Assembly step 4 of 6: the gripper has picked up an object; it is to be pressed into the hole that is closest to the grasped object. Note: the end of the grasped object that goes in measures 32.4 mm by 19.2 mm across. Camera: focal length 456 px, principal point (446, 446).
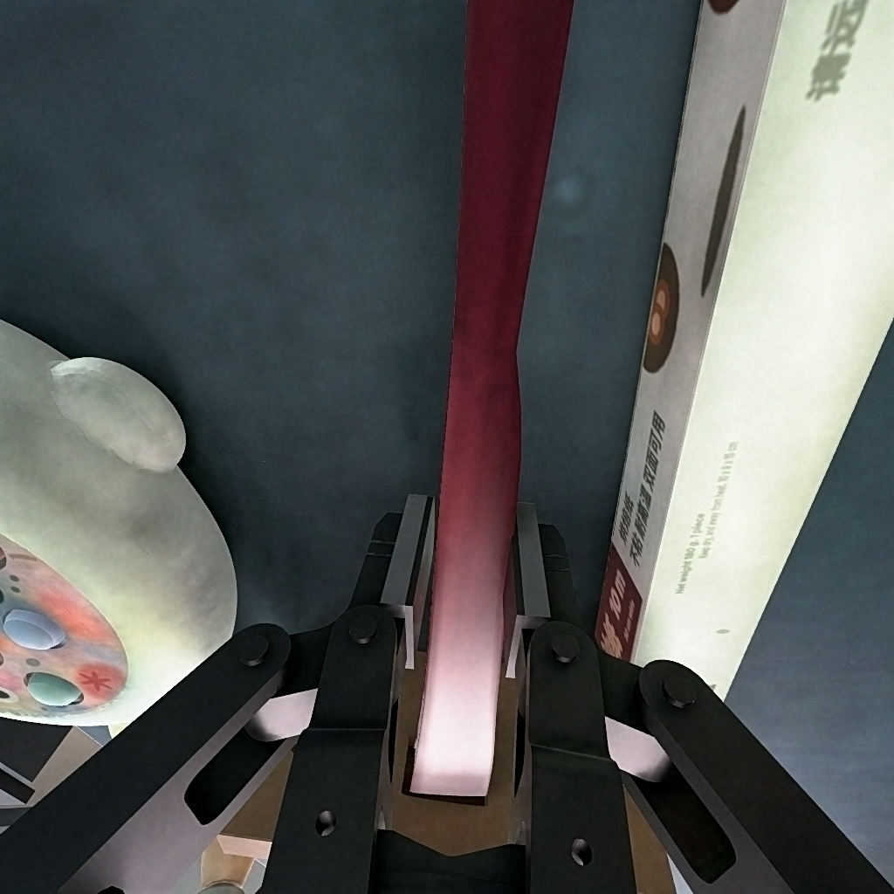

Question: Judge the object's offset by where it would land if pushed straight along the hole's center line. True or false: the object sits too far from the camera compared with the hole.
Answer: False
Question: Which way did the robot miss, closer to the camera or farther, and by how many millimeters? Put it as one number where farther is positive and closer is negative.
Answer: -1.7 mm
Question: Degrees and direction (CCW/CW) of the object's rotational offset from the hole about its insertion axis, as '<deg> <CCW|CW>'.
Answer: 3 CCW
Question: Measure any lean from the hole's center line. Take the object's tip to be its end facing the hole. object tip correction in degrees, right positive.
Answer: -3
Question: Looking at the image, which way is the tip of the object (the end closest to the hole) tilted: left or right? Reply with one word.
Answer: right
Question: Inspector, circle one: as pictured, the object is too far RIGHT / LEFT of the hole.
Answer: Right
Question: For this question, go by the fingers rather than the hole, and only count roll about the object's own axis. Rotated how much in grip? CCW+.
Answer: +3°
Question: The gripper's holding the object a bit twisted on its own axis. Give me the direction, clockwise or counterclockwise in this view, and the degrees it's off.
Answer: Counterclockwise, 3°
